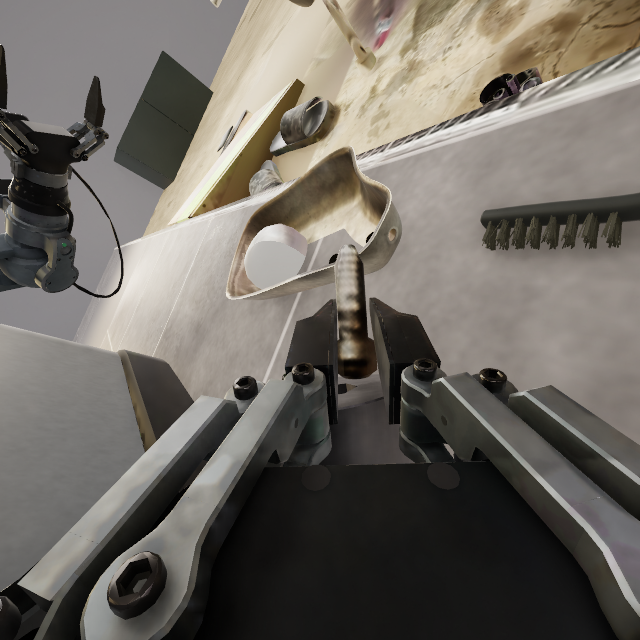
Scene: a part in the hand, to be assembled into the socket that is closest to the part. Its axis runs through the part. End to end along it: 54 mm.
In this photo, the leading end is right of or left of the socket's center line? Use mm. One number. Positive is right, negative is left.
10.8
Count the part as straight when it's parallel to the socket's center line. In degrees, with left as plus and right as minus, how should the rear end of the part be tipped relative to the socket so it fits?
+5°
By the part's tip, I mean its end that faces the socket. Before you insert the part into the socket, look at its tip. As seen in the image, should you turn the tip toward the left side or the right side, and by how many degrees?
The right side, 5 degrees
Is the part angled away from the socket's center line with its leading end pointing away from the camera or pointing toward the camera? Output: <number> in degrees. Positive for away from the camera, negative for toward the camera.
5
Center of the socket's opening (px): (332, 389)
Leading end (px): (356, 376)
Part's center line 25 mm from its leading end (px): (352, 317)
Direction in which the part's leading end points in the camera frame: [0.07, 0.99, 0.07]
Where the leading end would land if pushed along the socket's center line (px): (357, 386)
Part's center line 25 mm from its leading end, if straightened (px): (346, 317)
